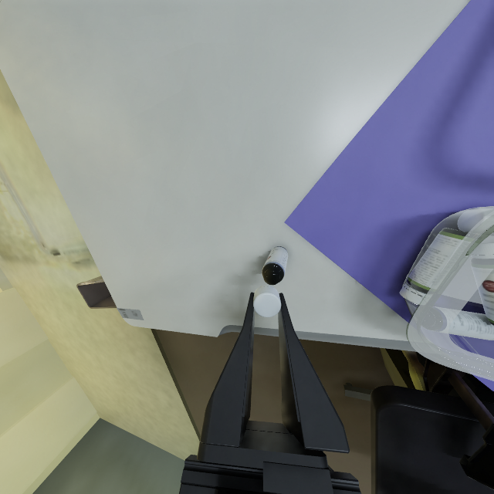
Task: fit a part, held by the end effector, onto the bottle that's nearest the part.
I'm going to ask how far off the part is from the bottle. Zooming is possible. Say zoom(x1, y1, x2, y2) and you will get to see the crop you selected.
zoom(210, 250, 310, 350)
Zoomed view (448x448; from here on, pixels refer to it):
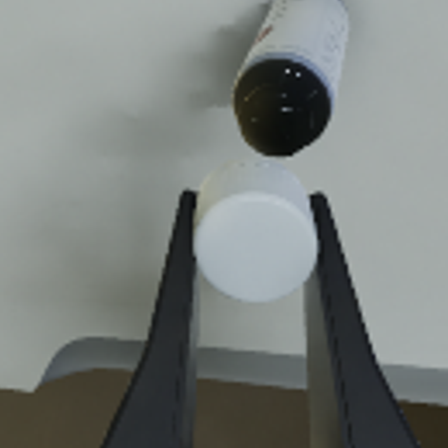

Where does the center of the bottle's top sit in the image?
(273, 126)

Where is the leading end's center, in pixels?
(251, 207)

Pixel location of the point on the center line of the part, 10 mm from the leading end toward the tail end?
(254, 238)

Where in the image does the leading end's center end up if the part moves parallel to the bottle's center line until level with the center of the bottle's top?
(274, 135)

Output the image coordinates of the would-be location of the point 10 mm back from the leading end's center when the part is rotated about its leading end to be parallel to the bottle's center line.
(240, 242)

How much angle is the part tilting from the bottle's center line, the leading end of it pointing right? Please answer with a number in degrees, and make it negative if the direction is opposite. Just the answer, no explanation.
-12

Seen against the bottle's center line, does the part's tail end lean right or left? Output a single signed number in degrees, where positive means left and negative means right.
-12

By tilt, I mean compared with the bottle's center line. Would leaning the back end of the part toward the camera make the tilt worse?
Yes

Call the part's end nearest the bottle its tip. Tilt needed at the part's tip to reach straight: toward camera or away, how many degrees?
Toward, 9°

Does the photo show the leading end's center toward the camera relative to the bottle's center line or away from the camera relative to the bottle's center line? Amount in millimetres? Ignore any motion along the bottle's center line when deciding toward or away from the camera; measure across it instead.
Away, 2.2 mm

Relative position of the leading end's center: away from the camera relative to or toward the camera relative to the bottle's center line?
Away
